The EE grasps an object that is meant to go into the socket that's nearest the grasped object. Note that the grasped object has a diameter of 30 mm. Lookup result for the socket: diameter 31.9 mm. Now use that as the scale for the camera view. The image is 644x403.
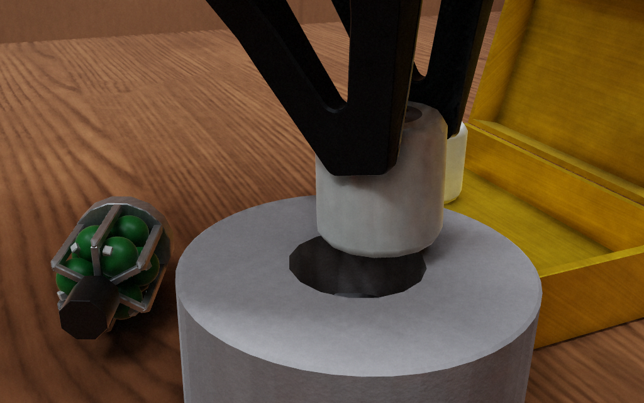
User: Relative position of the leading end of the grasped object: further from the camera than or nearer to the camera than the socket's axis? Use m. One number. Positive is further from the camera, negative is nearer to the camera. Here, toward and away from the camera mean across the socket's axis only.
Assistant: 0.009
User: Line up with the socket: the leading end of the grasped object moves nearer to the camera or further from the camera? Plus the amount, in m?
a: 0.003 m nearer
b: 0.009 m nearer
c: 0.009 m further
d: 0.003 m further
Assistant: b
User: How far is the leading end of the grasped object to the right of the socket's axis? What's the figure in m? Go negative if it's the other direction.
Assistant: 0.005
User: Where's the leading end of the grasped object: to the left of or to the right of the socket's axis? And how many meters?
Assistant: 0.005 m right
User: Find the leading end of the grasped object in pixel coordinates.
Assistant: (378, 232)
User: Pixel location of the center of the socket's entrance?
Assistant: (357, 262)
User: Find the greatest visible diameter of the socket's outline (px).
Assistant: 138
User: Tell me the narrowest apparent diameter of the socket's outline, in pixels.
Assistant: 66
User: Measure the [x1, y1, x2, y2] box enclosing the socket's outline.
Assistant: [289, 232, 426, 297]
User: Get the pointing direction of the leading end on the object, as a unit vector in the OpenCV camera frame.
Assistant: [0.02, 0.92, 0.38]
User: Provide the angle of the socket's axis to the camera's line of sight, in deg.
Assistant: 62
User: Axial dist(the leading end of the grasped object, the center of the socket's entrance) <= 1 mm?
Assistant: No
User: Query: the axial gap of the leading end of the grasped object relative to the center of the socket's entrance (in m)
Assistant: 0.004
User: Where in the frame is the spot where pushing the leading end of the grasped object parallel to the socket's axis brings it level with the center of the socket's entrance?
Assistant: (378, 245)
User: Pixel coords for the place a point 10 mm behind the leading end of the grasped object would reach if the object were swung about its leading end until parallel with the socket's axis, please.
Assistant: (380, 195)
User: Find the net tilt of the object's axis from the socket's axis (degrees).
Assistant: 2
